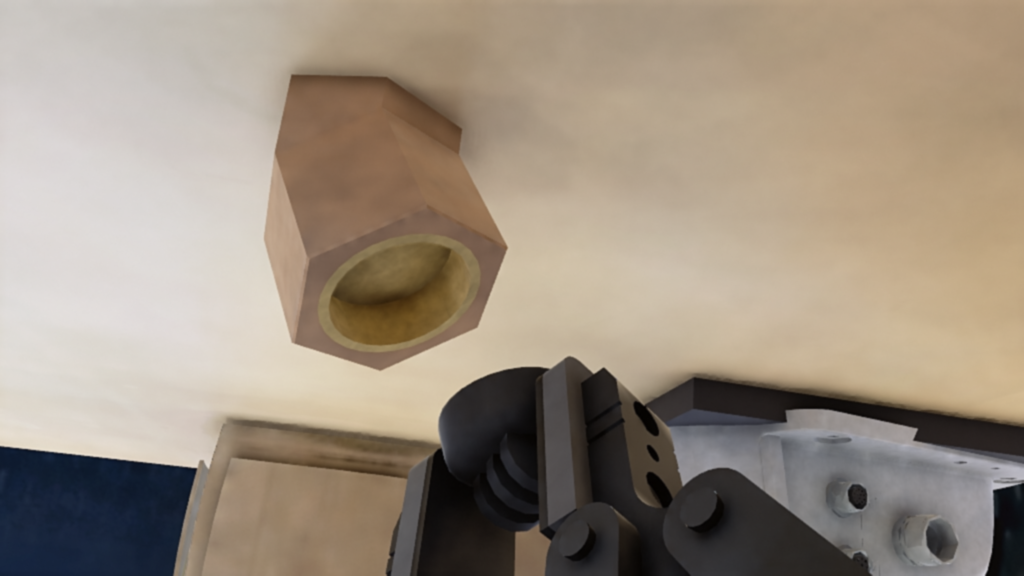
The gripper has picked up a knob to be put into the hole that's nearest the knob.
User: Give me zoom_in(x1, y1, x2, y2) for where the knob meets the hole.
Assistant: zoom_in(190, 36, 730, 576)
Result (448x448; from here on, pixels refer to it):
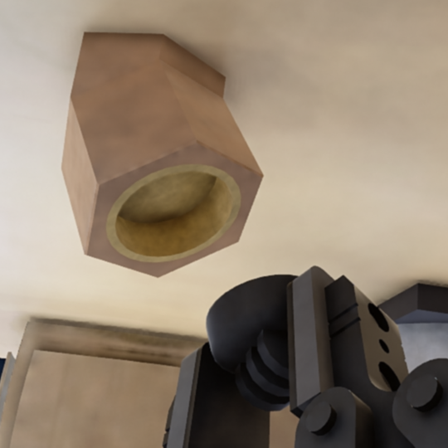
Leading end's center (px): (263, 309)
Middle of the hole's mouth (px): (175, 216)
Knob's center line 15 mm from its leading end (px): (280, 368)
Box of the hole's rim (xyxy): [115, 171, 232, 256]
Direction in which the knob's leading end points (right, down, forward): [-0.24, -0.73, 0.64]
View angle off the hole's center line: 50°
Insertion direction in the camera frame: [-0.36, -0.70, 0.61]
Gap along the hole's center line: 36 mm
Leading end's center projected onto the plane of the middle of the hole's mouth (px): (214, 199)
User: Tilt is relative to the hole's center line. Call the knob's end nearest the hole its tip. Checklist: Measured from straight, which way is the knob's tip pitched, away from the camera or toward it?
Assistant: The tip is pitched 2° away from the camera.
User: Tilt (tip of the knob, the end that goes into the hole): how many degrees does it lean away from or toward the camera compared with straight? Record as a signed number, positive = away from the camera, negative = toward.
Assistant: 2°
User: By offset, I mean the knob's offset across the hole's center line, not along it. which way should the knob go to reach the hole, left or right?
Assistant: left
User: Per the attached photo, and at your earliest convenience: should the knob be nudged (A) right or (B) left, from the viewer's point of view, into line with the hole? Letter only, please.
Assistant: B
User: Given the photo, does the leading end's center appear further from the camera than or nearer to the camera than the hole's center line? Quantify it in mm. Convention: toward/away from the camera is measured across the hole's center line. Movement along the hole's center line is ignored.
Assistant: 0 mm
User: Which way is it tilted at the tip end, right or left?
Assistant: right
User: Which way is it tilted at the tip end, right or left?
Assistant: right
